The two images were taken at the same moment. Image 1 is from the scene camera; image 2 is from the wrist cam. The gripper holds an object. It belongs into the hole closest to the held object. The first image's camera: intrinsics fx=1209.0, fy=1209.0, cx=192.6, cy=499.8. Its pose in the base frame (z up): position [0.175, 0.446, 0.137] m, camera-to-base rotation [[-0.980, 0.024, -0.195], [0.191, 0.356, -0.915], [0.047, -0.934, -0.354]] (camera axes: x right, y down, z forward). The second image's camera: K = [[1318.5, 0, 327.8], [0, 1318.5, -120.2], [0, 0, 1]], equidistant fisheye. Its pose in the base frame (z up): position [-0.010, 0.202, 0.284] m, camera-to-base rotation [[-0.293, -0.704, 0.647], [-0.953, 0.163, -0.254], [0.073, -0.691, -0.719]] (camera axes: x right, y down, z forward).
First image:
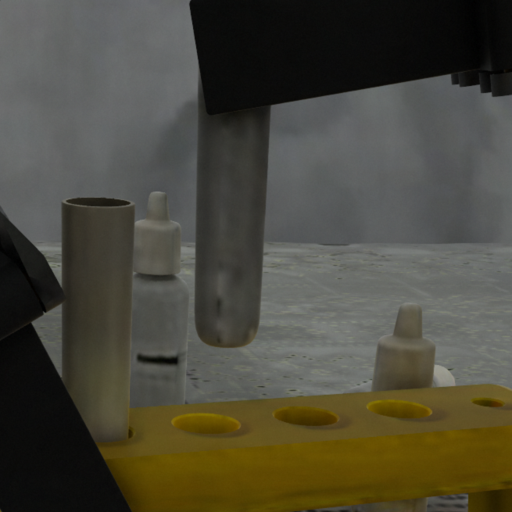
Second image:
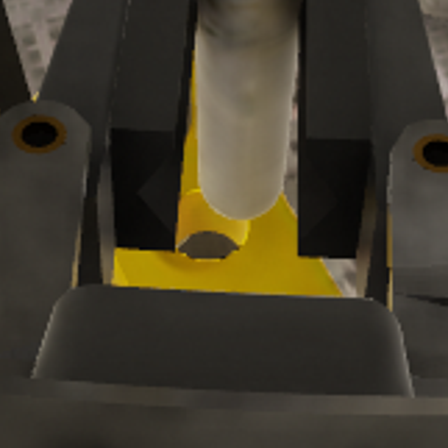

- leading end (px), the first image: x=226, y=343
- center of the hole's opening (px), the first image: x=206, y=423
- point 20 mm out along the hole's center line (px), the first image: x=210, y=342
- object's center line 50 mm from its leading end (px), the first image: x=233, y=128
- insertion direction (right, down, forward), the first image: [-0.05, 0.93, 0.35]
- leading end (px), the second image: x=240, y=194
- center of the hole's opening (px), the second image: x=206, y=224
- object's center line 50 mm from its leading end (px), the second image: x=247, y=27
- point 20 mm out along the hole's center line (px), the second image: x=206, y=173
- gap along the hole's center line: 18.4 mm
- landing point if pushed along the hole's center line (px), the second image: x=238, y=240
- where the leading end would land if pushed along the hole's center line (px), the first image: x=222, y=416
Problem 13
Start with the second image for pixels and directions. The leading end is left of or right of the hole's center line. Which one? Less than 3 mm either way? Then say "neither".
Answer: right
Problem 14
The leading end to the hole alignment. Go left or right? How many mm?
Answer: left, 6.4 mm
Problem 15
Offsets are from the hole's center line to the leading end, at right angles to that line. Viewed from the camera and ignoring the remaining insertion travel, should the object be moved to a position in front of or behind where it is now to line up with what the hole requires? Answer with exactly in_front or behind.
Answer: behind
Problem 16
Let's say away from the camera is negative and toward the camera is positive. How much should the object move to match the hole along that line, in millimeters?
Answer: -3.5 mm
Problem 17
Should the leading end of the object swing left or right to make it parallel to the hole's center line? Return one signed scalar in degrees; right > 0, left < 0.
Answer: 0
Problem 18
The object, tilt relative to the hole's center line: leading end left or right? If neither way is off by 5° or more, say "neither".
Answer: neither
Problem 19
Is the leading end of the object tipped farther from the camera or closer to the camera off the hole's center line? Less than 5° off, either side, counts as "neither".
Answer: neither
